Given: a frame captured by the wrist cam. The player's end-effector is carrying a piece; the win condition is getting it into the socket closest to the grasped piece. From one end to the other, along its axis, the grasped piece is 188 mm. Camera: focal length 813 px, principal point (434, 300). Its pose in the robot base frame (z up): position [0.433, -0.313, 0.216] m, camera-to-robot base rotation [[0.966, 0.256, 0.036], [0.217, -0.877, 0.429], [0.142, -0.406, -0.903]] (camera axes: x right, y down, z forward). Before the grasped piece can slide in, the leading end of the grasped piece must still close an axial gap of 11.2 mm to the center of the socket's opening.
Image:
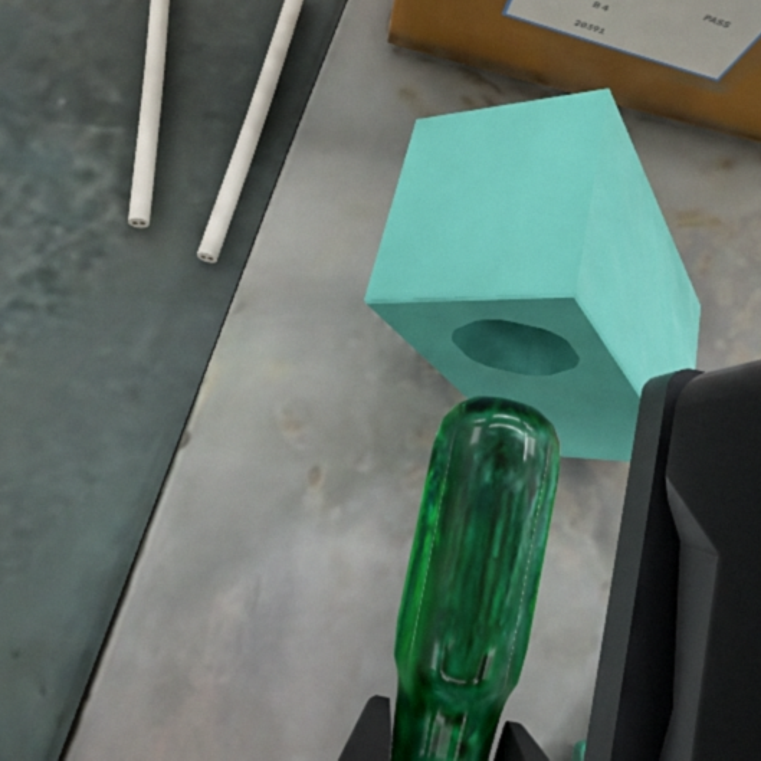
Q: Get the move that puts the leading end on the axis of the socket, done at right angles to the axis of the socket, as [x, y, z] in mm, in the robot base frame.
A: [0.0, 0.0, -1.6]
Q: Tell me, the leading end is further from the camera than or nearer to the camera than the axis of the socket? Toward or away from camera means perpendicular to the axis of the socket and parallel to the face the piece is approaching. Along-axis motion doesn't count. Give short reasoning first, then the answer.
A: Leading end at (506, 399), socket at (514, 349)
Gap along the axis ≈ 11.2 mm
Pushed straight in, it lands at (516, 346)
Its miss has a component of 3.3 px nearer to the camera
Scale that way ≈ 2.03 px/mm
Offset = 3.3 / 2.03 = 1.6 mm
=> nearer
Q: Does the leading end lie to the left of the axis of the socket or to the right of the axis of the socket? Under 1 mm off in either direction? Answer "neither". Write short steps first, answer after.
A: Leading end at (506, 399), socket at (514, 349)
Gap along the axis ≈ 11.2 mm
Pushed straight in, it lands at (516, 346)
Its miss has a component of 1.5 px to the right
Scale that way ≈ 5.13 px/mm
Offset = 1.5 / 5.13 = 0.3 mm
=> neither
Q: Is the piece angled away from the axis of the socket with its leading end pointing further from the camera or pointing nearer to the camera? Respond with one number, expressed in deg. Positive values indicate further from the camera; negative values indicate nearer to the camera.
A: -13
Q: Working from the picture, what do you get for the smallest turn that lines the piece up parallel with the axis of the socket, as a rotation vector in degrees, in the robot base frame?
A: [-12, 0, -2]
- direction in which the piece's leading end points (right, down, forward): [0.21, -0.95, 0.22]
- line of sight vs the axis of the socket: 67°
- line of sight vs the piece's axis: 83°
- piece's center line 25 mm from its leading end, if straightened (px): (481, 531)
